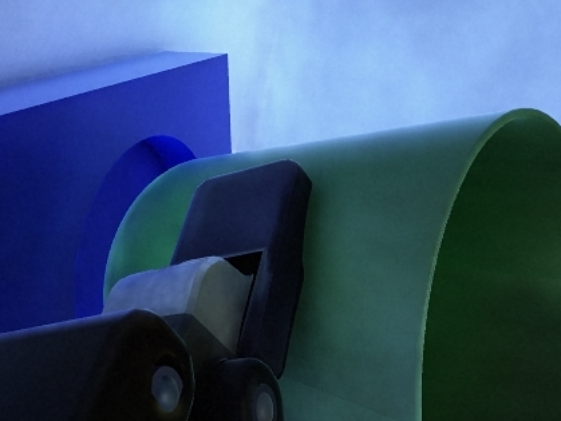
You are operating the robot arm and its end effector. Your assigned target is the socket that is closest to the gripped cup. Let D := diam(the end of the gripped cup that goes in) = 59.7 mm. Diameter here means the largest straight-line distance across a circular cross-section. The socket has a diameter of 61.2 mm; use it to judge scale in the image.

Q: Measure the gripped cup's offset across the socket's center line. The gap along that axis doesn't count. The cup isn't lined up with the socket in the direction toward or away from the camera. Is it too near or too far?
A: Too near
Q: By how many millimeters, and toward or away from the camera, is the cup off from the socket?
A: 4.4 mm toward the camera.
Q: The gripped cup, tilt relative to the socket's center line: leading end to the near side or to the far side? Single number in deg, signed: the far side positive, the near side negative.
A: +19
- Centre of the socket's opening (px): (152, 250)
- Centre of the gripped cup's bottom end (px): (197, 273)
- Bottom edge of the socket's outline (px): (125, 373)
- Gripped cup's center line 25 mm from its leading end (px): (273, 288)
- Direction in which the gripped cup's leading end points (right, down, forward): [-0.75, 0.03, 0.66]
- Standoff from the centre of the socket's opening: 16.9 mm
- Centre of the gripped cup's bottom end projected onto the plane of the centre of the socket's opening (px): (140, 263)
